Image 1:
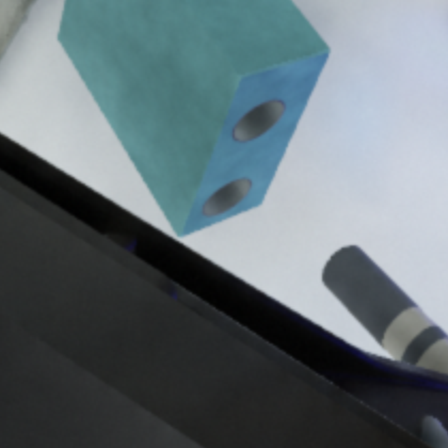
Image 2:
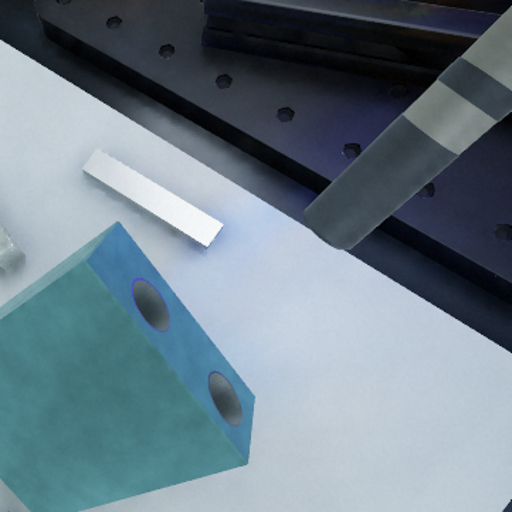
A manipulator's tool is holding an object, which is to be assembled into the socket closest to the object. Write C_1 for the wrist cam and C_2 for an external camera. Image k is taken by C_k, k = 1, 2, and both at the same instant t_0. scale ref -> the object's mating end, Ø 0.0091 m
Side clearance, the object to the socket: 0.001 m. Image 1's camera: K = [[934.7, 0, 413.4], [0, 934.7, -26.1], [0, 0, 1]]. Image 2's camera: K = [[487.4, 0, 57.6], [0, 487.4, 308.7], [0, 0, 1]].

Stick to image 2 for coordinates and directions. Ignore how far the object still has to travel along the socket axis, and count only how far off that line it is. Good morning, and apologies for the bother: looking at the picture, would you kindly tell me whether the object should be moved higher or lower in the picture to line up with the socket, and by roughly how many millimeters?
Higher, by 3.5 mm

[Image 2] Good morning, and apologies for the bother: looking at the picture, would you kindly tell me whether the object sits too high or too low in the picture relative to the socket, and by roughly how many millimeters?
Too low, by 3.5 mm

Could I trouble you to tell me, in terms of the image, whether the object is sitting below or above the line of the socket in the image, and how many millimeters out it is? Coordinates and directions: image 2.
Below, 3.5 mm

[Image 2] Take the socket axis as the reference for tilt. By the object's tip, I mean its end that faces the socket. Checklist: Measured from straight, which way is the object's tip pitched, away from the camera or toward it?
The tip is pitched 8° away from the camera.

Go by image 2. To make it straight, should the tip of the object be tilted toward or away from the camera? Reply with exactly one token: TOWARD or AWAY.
TOWARD

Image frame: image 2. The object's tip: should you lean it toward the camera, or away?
toward

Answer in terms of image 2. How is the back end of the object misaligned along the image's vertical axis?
Tilted up
